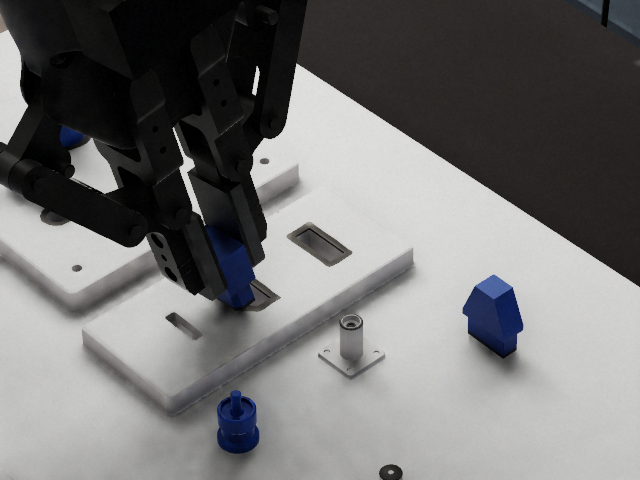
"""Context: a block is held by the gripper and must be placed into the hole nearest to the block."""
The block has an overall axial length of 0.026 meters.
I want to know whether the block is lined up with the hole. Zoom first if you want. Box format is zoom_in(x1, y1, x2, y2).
zoom_in(160, 200, 320, 360)
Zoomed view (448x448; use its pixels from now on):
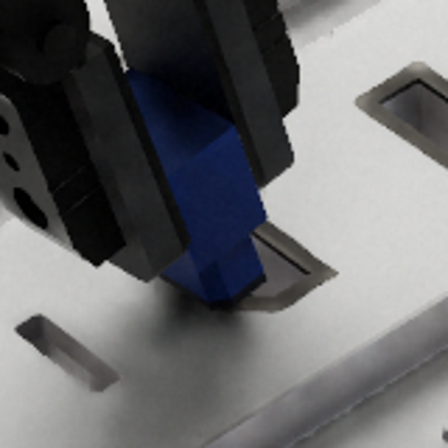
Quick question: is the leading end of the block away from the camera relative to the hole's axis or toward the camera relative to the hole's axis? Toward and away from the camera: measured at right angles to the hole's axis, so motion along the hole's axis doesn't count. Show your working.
Lower end at (205, 273), hole at (234, 255)
Gap along the axis ≈ 2.8 mm
Pushed straight in, it lands at (206, 289)
Its miss has a component of 32.4 px toward the camera
Scale that way ≈ 5.22 px/mm
Offset = 32.4 / 5.22 = 6.2 mm
Answer: Toward
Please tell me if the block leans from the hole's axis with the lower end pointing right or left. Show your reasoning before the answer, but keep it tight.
Lower end at (205, 273)
20 mm back along its center line: (162, 158)
If it were straight, that would be at (198, 155)
The difference has a component of 36.4 px left
At about 7.97 px/mm, that's 36.4 / 7.97 = 4.6 mm
Its top leans asin(4.6 / 20) = 13° that way, so its lower end points right
Answer: Right
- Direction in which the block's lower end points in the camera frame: [0.25, 0.74, 0.63]
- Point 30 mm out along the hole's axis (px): (224, 77)
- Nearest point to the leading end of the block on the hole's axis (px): (233, 239)
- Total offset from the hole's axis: 7.3 mm
